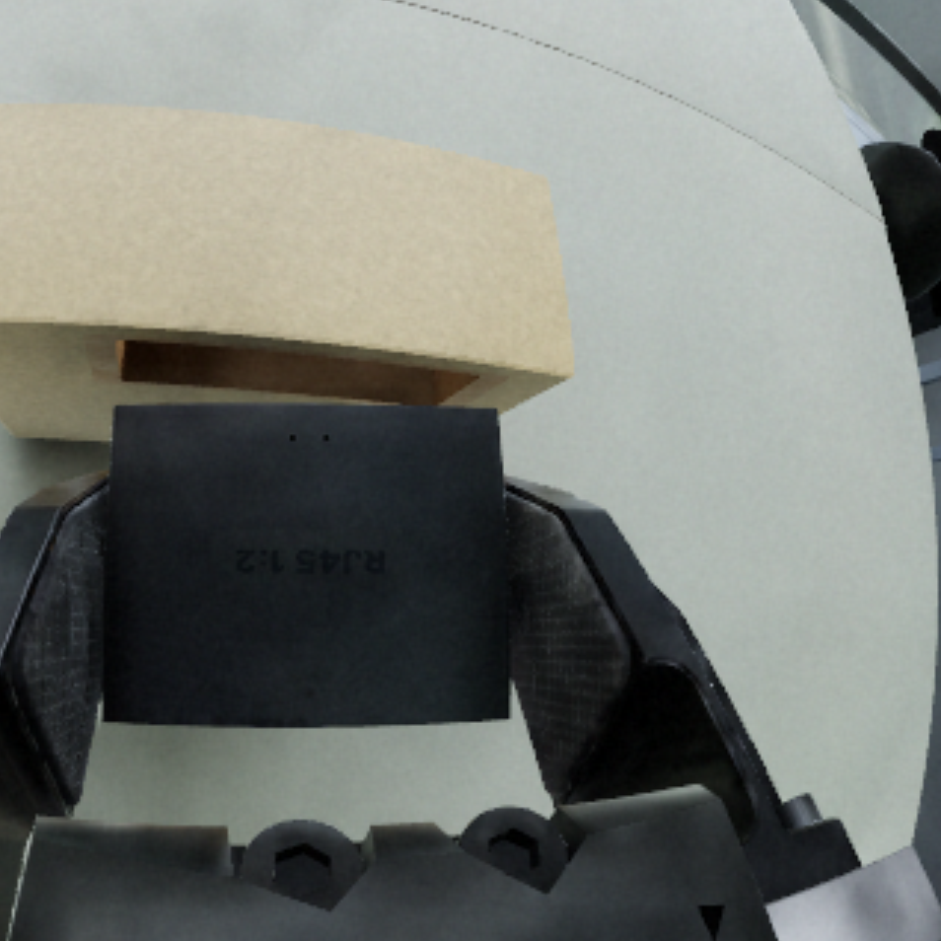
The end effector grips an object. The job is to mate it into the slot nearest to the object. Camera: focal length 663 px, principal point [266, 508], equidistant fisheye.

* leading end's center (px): [305, 423]
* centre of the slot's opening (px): [295, 375]
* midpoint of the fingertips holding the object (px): [304, 481]
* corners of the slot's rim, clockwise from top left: [115, 339], [482, 375], [434, 407], [120, 381]
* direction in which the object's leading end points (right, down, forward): [0.01, -0.98, 0.19]
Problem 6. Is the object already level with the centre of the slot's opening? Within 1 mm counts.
no
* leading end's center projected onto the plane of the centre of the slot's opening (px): [306, 370]
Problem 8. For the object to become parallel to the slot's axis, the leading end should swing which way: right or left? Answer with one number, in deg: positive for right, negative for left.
+2
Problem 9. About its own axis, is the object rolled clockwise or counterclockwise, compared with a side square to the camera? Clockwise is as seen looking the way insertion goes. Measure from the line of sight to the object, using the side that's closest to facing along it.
clockwise
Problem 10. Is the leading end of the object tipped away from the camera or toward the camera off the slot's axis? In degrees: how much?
away, 3 degrees
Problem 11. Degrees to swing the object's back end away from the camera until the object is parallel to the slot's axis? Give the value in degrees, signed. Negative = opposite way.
+3
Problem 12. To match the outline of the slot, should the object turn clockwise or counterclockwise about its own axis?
clockwise
